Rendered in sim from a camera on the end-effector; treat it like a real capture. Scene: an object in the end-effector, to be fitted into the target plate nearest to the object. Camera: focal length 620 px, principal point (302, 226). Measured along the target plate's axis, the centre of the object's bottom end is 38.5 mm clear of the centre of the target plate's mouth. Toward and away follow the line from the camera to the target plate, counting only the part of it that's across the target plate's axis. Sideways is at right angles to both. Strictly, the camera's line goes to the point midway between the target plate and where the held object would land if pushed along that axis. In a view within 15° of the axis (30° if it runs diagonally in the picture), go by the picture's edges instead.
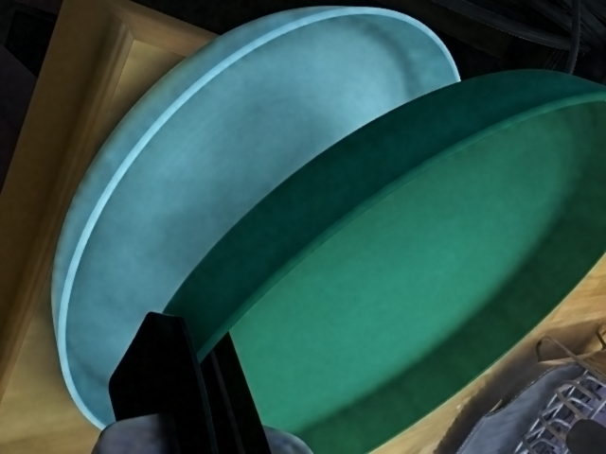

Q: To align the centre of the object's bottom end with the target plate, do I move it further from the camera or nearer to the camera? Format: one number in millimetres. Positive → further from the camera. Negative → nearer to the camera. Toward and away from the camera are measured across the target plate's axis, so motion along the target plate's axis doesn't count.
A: 9.9
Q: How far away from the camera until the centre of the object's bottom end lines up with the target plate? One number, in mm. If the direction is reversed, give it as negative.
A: 9.9
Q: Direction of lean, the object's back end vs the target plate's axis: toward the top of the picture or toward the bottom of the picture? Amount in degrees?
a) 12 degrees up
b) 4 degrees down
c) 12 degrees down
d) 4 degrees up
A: c
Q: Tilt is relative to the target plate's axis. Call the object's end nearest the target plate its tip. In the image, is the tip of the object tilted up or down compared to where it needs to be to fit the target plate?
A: up
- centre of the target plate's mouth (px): (302, 256)
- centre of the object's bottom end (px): (379, 291)
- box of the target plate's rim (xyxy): [65, 13, 461, 442]
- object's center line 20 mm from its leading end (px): (416, 338)
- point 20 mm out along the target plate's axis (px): (337, 286)
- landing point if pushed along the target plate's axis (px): (304, 230)
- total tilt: 12 degrees
